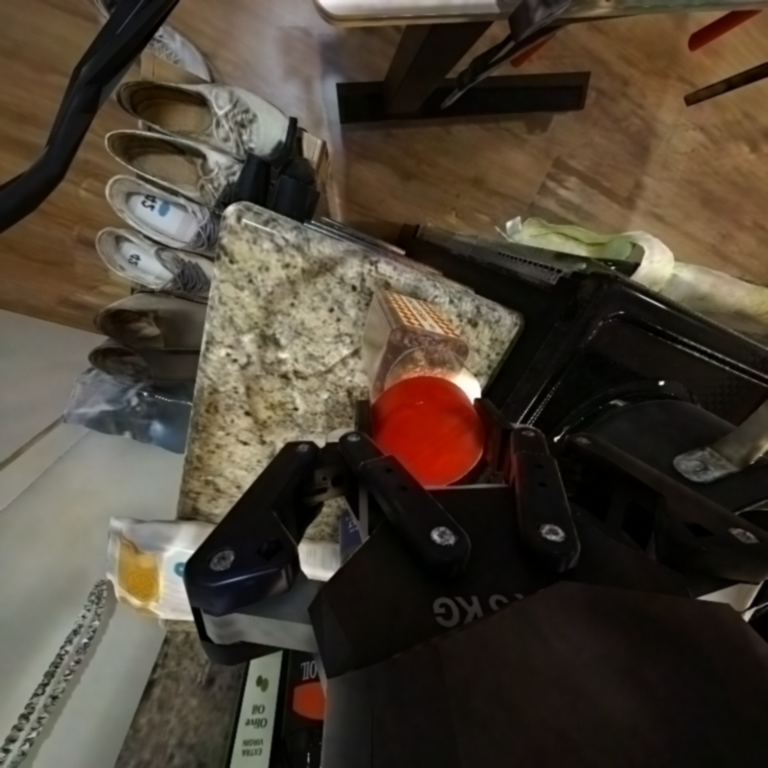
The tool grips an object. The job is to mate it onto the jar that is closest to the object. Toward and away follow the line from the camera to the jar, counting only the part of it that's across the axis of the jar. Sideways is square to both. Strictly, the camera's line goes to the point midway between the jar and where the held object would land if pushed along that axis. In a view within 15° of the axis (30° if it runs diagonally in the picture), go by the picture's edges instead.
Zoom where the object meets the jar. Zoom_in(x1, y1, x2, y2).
zoom_in(270, 280, 500, 510)
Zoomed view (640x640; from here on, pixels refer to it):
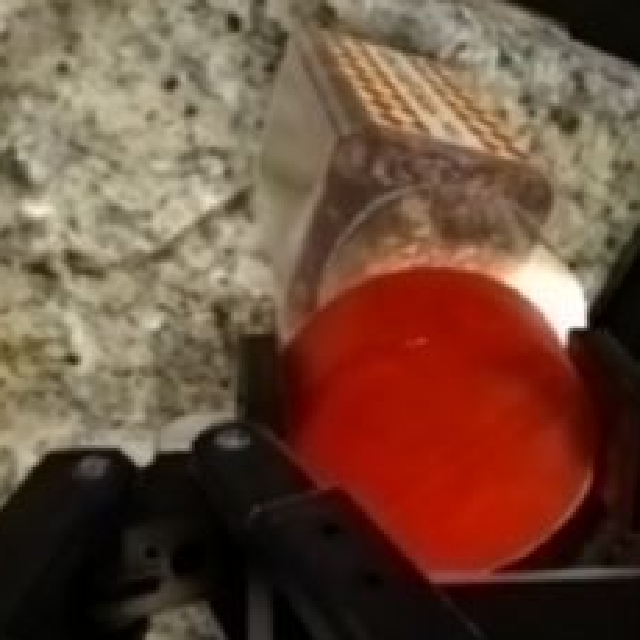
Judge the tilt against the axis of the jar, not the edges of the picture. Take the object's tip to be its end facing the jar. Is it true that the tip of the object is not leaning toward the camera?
Yes
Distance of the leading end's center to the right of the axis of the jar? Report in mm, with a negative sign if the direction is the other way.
-12.1
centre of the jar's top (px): [463, 346]
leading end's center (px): [418, 398]
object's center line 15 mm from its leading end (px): [433, 447]
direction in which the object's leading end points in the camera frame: [-0.08, -0.47, 0.88]
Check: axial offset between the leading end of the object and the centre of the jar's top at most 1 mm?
no
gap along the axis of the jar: 8.2 mm
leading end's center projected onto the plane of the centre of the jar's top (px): [409, 374]
